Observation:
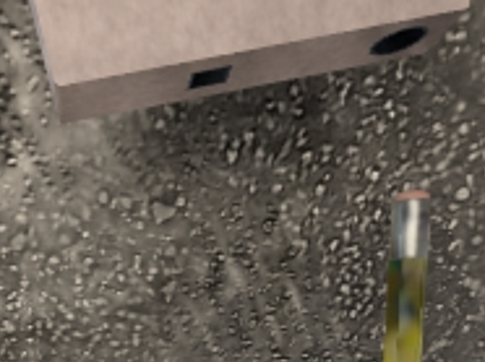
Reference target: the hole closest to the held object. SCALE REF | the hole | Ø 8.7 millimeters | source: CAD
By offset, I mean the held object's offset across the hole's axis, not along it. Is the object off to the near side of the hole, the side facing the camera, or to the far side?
far

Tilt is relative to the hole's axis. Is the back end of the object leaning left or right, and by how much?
Left, 10°

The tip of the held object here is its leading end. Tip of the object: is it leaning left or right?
Right.

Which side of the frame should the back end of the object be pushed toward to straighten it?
Right

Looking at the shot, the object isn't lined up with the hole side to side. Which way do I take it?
Right

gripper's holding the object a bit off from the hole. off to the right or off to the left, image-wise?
to the left
